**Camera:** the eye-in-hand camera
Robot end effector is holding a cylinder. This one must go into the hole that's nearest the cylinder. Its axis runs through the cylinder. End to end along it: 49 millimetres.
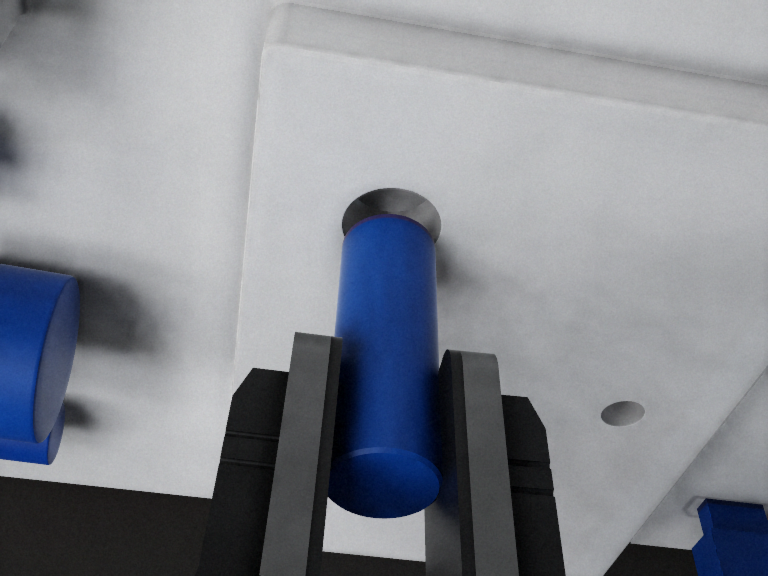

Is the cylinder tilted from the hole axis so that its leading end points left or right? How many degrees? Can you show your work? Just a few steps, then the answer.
Leading end at (388, 248)
30 mm back along its center line: (385, 379)
If it were straight, that would be at (385, 386)
The difference has a component of 0.7 px left
At about 6.67 px/mm, that's 0.7 / 6.67 = 0.1 mm
Its tail end leans asin(0.1 / 30) = 0° that way
So: 0 degrees
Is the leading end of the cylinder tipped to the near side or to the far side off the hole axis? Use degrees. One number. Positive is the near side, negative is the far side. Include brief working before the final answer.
If it were straight, the cylinder would be seen about 43° from end-on
It's seen about 41° from end-on
Its tail end leans 43 - 41 = 2° to the near side, so its leading end points to the far side
So: -2
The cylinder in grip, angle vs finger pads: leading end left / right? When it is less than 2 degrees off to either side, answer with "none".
none
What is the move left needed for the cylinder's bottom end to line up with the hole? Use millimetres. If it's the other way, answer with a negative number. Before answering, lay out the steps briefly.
Leading end at (388, 248), hole at (391, 226)
Gap along the axis ≈ 0.8 mm
Pushed straight in, it lands at (388, 245)
Its miss has a component of 2.5 px left
Scale that way ≈ 5.78 px/mm
Offset = 2.5 / 5.78 = 0.4 mm
So: -0.4
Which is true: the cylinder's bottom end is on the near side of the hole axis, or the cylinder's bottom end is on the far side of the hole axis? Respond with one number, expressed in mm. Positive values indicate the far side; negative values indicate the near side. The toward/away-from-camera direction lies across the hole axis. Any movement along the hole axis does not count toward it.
4.4
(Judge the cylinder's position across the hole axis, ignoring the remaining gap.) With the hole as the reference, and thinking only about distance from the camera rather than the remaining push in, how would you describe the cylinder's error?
Further from the camera than the target
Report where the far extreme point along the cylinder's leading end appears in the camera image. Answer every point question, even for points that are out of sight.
(388, 283)
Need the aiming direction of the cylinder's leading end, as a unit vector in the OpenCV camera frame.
[0.02, -0.68, 0.73]
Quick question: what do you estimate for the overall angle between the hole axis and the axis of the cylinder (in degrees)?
3 degrees
